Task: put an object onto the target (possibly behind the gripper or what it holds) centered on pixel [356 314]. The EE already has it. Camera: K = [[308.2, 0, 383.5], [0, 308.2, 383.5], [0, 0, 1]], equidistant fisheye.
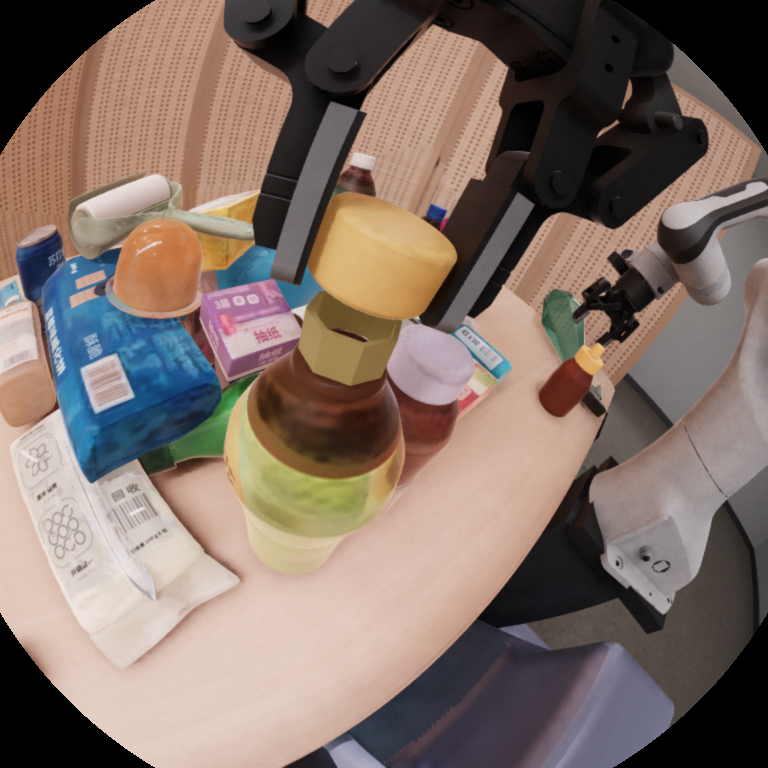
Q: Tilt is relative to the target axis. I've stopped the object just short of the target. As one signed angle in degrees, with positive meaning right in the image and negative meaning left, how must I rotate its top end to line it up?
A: -7°
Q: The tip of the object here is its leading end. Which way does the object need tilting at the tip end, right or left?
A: Right
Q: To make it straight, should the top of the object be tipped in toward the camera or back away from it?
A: It should be tipped 2 degrees back away from the camera.
